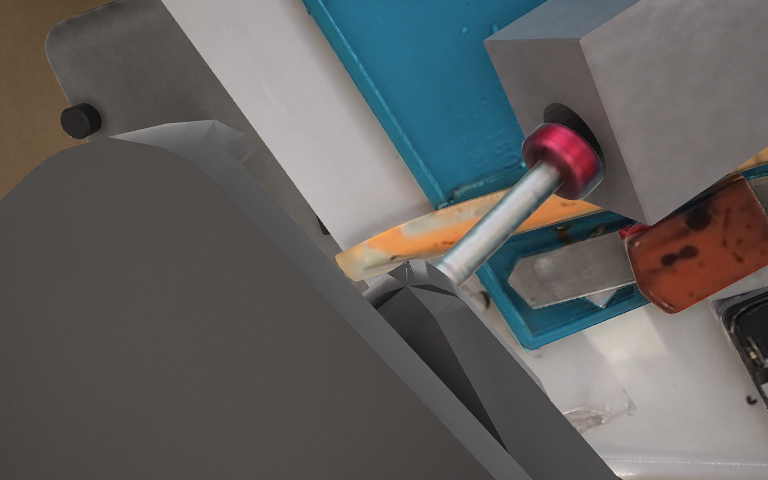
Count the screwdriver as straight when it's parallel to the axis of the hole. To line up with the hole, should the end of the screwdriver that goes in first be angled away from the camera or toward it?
toward
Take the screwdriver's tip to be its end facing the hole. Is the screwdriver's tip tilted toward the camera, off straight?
No.
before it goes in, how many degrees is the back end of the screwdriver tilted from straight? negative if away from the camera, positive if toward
+5°
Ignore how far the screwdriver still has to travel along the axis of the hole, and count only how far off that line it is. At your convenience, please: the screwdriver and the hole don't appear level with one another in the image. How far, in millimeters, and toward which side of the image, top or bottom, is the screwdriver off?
Toward the bottom, 1.5 mm
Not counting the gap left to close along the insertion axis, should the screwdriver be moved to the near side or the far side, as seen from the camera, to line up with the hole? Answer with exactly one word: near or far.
far
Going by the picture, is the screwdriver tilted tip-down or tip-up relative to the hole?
tip-up
